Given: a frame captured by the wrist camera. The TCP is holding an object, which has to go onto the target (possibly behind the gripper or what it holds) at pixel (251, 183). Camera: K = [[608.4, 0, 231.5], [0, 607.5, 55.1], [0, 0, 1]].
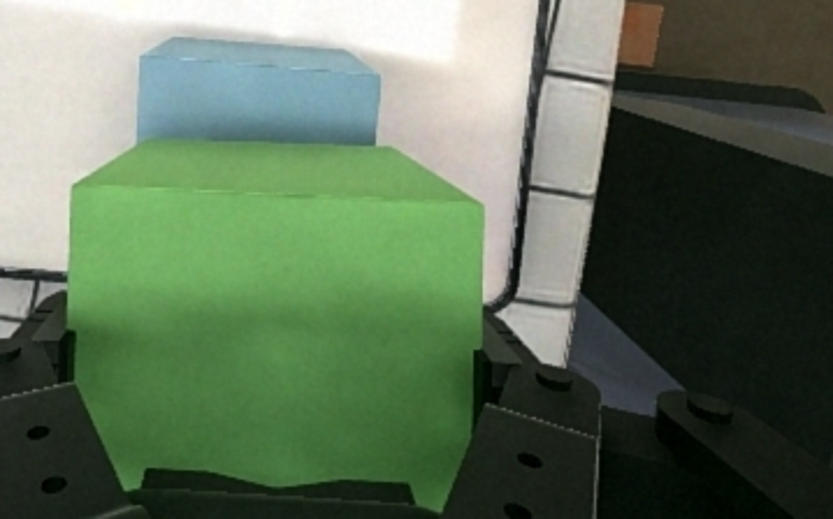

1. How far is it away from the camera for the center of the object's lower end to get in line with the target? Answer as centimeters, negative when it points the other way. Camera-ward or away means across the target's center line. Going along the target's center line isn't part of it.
-2.20
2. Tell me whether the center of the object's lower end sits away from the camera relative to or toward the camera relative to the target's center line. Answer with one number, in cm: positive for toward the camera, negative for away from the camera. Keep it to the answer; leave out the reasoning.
-2.20
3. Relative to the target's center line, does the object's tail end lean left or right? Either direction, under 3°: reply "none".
none
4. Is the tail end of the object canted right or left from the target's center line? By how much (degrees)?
Left, 1°
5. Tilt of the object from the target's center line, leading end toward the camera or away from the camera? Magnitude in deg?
Away, 7°
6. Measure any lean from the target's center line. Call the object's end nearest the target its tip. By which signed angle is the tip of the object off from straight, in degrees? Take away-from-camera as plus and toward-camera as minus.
+7°
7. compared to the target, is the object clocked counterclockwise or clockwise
counterclockwise
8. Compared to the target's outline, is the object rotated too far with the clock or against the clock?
against
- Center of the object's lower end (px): [265, 264]
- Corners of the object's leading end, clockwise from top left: [145, 137], [394, 145], [388, 393], [138, 380]
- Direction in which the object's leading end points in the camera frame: [0.05, 0.02, 1.00]
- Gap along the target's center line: 0.53 cm
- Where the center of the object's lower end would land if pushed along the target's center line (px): [265, 255]
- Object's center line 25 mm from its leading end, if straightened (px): [267, 309]
